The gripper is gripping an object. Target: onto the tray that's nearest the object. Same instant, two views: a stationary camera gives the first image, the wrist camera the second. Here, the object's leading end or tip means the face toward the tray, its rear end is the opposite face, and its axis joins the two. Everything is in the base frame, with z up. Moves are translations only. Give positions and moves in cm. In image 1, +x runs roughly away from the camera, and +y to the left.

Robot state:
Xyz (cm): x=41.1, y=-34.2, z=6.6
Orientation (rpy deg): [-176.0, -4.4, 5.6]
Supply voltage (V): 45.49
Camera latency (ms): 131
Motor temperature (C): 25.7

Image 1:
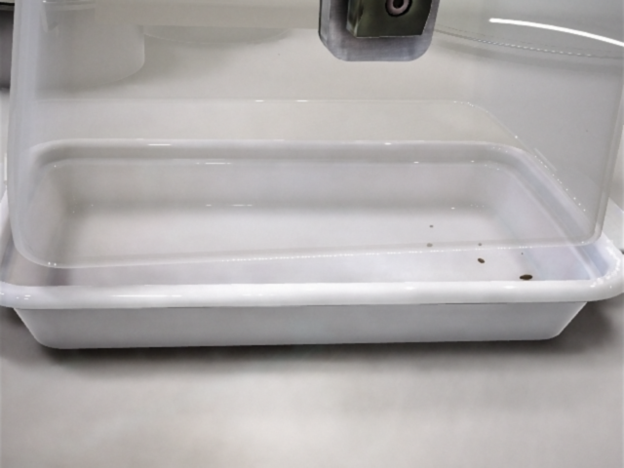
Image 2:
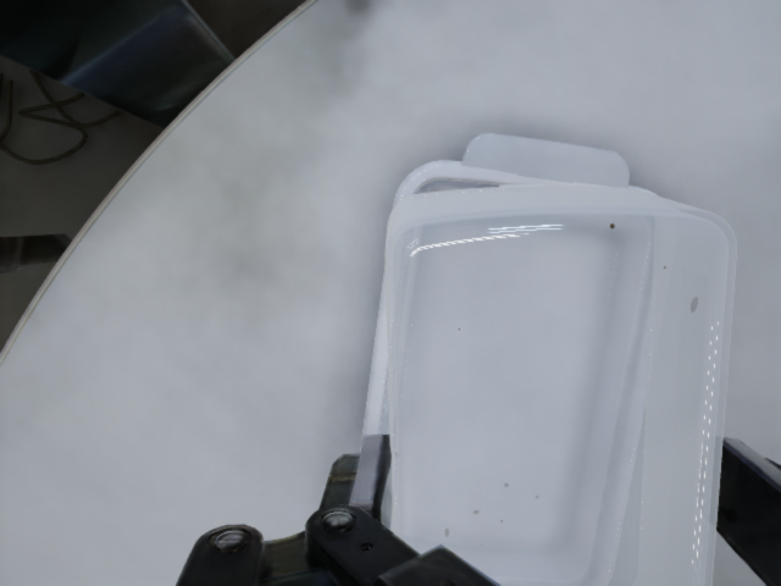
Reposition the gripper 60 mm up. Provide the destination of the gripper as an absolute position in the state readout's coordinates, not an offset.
x=41.1, y=-34.2, z=12.6
